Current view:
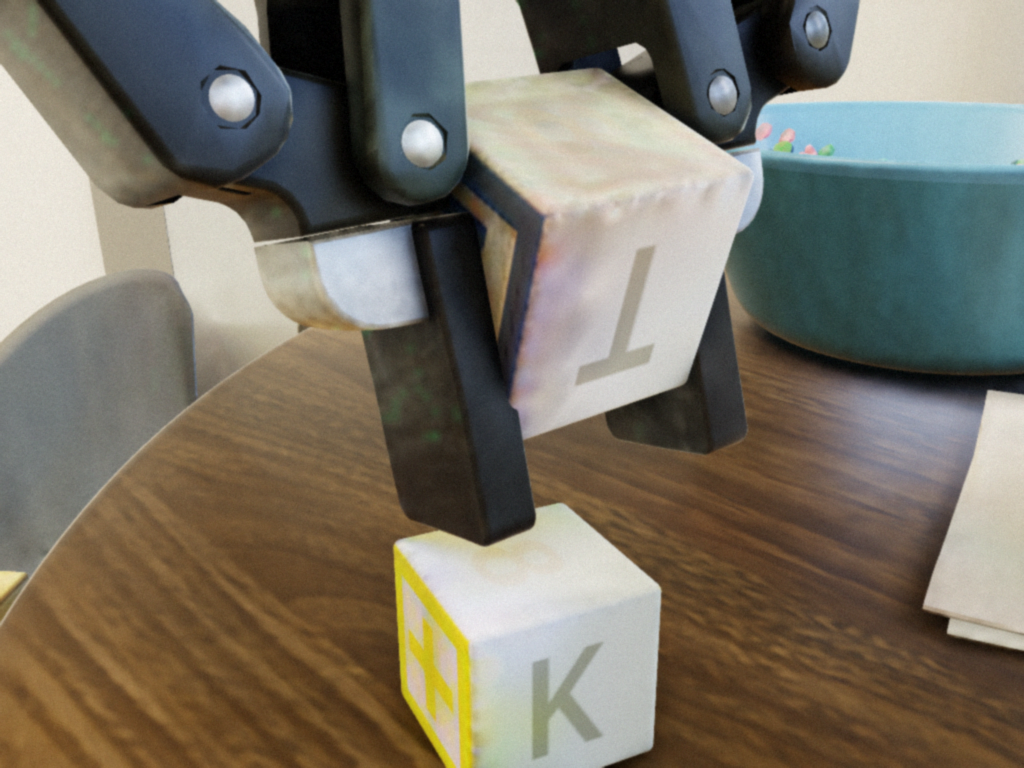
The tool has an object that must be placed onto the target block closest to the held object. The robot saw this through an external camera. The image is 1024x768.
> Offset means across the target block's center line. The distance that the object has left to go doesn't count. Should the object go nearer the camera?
No
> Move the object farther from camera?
Yes
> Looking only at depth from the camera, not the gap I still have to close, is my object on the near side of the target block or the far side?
It's on the near side.
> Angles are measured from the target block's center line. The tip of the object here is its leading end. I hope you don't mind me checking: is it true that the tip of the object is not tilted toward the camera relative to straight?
Yes
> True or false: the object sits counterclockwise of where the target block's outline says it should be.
True.
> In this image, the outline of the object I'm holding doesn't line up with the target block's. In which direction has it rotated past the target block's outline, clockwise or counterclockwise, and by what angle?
Counterclockwise, 9°.
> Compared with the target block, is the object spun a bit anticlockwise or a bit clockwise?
anticlockwise
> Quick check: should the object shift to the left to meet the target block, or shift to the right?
It should shift to the left.
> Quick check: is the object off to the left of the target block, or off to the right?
It's off to the right.
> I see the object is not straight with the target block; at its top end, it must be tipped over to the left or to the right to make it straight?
It must be tipped to the left.
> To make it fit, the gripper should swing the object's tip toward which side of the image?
Right
